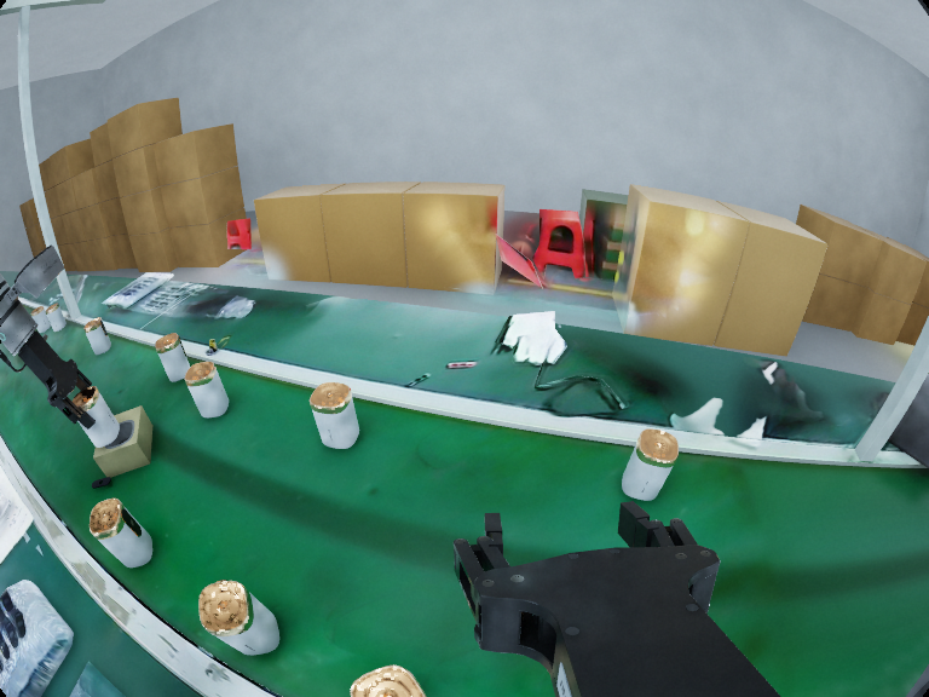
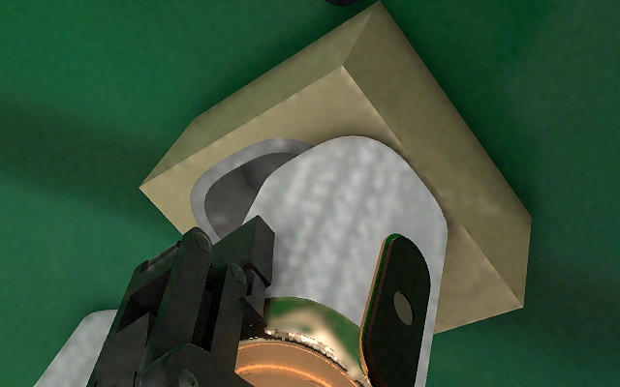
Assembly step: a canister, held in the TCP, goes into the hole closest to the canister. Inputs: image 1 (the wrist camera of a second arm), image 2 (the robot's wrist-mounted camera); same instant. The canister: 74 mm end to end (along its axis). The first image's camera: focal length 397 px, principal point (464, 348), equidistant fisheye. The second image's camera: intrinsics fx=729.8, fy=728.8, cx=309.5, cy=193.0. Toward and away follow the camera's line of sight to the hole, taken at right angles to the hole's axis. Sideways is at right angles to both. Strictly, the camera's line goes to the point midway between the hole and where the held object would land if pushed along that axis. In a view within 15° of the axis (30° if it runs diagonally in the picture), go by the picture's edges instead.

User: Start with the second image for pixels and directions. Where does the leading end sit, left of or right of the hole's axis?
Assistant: Right

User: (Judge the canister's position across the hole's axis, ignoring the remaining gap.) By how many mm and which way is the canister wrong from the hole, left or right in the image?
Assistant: 15.6 mm right

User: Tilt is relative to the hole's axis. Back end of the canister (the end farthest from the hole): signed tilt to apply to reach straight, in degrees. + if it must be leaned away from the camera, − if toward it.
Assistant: 2°

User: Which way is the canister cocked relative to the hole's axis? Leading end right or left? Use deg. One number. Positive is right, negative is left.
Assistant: -2

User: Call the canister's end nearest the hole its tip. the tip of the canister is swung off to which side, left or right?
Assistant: left

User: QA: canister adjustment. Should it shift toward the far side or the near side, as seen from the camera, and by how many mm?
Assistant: Far side, 17.3 mm

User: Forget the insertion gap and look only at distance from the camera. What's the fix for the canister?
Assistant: Move it away from the camera.
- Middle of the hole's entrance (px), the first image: (119, 434)
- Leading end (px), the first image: (107, 435)
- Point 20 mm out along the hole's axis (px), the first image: (113, 424)
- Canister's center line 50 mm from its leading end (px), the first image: (91, 410)
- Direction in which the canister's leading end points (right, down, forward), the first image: [0.05, 0.83, 0.56]
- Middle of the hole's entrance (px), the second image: (288, 227)
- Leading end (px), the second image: (353, 213)
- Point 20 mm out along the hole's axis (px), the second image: (267, 270)
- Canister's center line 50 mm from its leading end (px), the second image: (311, 340)
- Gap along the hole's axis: 1.8 mm
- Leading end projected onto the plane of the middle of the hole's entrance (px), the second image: (354, 209)
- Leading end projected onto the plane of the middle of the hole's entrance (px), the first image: (108, 436)

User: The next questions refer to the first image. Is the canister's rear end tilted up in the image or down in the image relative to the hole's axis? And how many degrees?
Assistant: Down, 2 degrees

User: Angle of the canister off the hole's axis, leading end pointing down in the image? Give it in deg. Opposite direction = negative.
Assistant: -2
